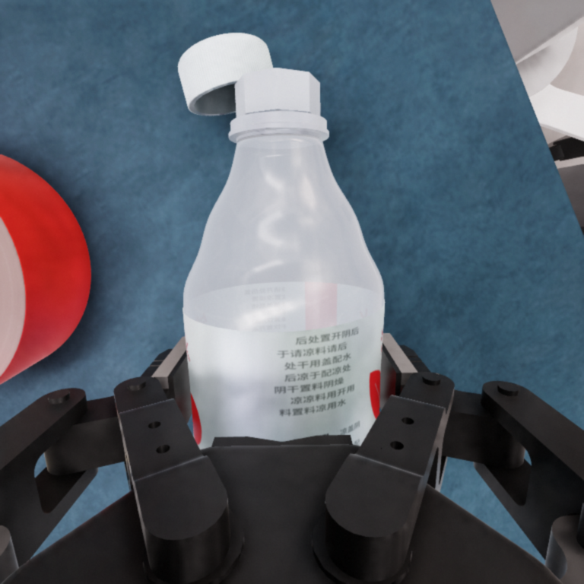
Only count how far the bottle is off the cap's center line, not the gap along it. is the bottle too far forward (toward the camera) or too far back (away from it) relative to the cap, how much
too far forward, 13 mm

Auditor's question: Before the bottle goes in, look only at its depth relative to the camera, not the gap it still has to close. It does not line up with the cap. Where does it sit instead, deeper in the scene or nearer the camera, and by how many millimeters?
Nearer the camera, 13 mm

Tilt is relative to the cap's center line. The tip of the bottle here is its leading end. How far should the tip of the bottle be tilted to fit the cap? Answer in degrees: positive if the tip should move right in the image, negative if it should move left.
-13°

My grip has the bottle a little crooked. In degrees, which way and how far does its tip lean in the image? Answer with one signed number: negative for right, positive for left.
-13°

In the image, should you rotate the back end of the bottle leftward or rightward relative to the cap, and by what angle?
Rightward, 13°

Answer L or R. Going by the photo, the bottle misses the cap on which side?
R
